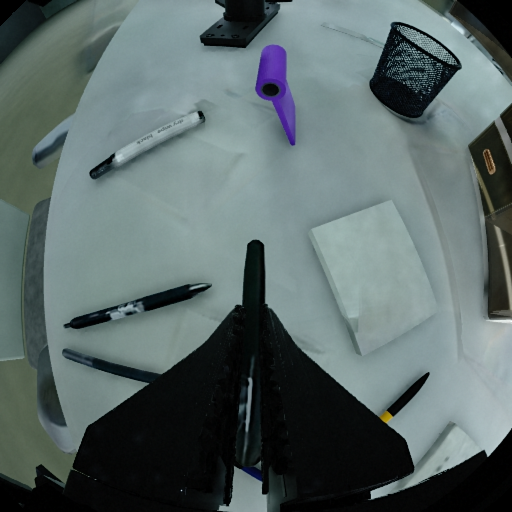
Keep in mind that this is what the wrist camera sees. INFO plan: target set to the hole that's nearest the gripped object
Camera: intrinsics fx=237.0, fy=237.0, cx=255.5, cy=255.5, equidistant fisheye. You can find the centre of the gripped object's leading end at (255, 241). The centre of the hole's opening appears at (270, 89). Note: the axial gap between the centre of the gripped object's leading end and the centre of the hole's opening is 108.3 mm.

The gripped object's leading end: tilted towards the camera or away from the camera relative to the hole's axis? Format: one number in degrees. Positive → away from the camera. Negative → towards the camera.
+9

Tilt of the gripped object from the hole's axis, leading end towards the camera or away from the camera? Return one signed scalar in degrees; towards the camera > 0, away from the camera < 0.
-9

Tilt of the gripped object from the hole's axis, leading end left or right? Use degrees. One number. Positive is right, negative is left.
-3

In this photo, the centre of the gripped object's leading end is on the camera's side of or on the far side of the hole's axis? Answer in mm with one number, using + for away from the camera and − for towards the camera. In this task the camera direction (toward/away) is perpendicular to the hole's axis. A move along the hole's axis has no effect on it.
+3.3

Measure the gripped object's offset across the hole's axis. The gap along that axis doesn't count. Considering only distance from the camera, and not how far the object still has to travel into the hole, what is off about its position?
It is too far from the camera

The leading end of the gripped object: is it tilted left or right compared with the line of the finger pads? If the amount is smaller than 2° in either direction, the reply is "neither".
neither

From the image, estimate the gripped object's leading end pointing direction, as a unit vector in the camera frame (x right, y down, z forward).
[0.02, -0.93, 0.37]

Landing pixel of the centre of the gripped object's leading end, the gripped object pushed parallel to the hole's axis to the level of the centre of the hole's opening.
(269, 93)
